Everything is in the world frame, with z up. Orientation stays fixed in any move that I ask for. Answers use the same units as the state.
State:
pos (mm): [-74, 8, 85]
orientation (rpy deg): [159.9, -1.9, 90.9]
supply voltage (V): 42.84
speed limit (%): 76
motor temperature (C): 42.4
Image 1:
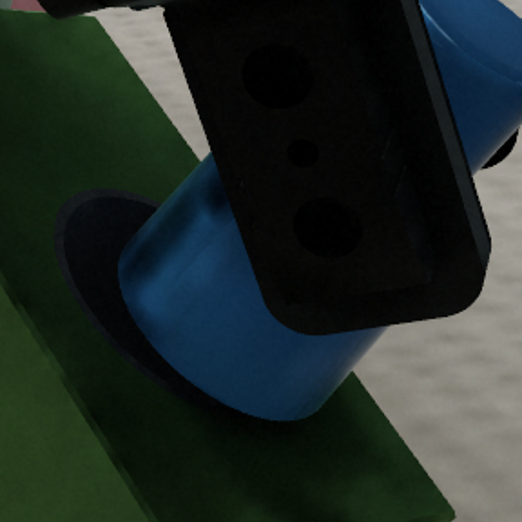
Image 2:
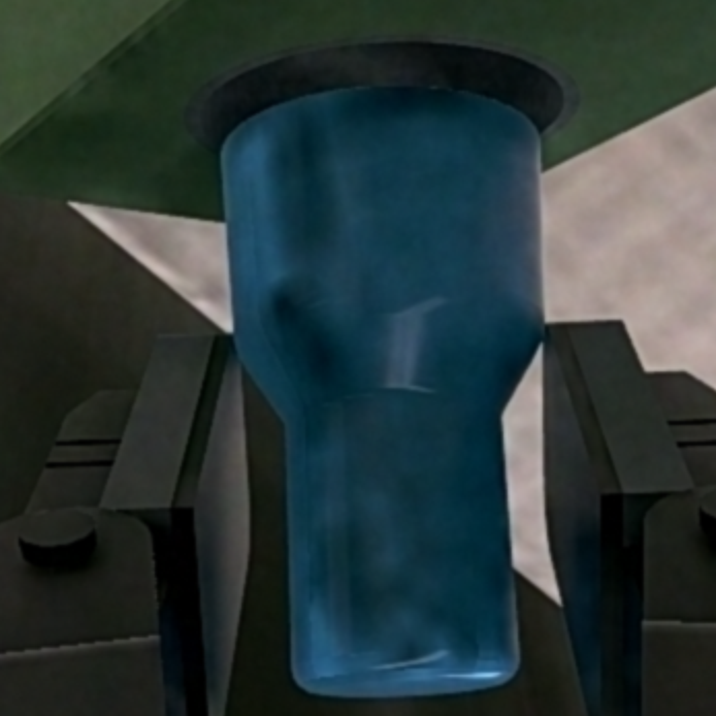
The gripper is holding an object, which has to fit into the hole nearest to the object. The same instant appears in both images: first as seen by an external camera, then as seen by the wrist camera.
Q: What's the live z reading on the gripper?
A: 85 mm
